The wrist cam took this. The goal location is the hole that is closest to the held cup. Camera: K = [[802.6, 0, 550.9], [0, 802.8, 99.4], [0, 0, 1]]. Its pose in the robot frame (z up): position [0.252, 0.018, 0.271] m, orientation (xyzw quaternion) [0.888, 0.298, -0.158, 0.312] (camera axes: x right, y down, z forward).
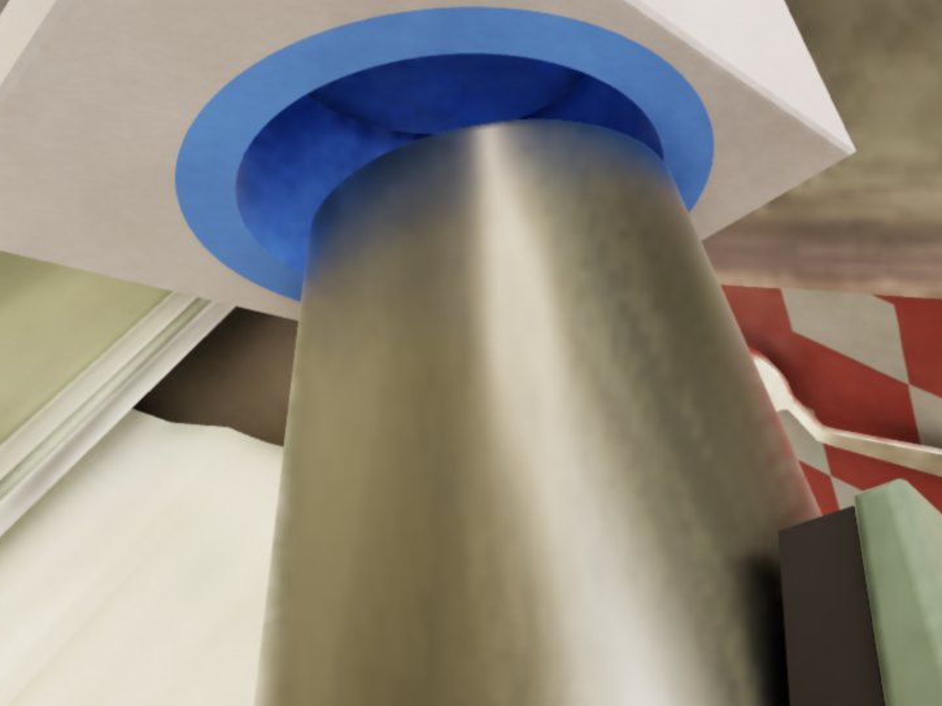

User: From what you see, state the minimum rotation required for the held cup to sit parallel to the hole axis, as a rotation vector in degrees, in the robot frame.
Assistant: [-1, -3, 1]
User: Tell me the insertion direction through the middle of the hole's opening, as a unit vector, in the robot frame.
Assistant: [-0.64, 0.00, -0.77]
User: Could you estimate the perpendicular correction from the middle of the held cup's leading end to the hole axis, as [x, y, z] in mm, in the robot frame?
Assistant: [-4.5, -0.1, 3.8]
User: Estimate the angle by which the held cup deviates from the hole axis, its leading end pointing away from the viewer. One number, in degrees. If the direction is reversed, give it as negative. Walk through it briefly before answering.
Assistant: If it were straight, the held cup would be seen about 59° from end-on
It's seen about 61° from end-on
Its back end leans 61 - 59 = 2° away from the viewer, so its leading end points toward the viewer
Answer: -2
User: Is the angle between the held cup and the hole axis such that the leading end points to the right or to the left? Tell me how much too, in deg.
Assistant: Left, 2 degrees
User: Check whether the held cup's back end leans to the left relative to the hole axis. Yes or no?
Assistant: No
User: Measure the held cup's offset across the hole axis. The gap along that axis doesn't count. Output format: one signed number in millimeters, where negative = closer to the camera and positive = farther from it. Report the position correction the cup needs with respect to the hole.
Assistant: -2.4
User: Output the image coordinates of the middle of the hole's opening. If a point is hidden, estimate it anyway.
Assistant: (458, 199)
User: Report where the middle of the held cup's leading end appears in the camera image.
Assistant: (497, 227)
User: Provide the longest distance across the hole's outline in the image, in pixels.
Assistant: 429 px
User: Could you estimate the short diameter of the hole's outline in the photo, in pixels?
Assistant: 242 px
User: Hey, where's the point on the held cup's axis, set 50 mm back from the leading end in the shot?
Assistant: (558, 618)
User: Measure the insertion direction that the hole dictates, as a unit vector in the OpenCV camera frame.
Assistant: [-0.14, -0.76, 0.64]
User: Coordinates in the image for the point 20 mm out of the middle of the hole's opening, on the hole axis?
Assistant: (467, 323)
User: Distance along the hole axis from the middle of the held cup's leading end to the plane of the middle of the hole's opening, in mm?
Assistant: 4.2 mm
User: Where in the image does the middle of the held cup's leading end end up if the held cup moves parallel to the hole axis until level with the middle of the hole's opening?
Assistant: (494, 204)
